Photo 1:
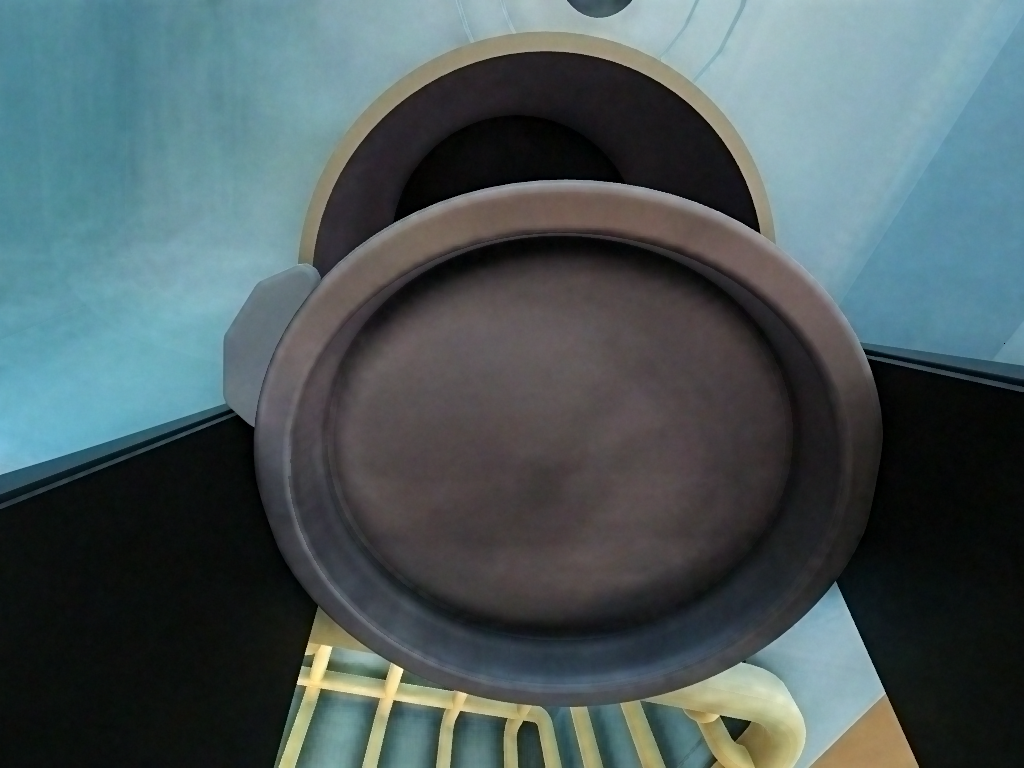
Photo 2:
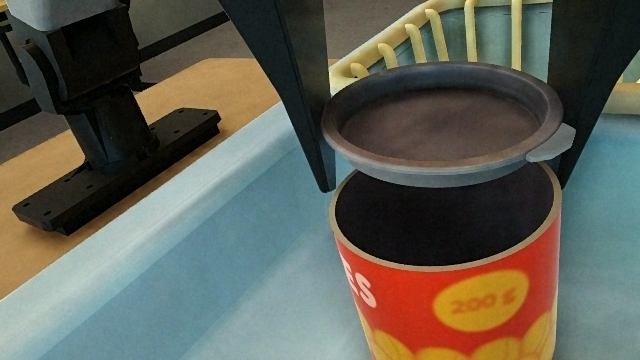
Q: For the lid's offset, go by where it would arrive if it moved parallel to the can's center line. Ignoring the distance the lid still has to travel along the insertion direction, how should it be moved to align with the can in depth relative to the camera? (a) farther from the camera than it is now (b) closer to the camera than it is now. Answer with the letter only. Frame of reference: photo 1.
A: b

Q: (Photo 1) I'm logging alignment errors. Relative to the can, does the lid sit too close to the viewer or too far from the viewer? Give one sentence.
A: It sits too far from the viewer.

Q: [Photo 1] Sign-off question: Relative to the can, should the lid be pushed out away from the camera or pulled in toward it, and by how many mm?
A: In toward the camera, 16 mm

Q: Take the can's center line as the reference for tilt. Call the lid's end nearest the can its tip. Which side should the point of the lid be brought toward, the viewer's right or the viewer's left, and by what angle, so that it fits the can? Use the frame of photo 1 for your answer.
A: The viewer's left, 5°

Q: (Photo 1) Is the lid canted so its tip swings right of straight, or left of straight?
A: Right

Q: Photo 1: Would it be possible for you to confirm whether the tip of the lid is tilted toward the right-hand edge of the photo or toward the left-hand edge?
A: It is tilted toward the right-hand edge.

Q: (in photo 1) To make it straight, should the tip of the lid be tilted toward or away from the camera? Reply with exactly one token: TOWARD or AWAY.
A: TOWARD
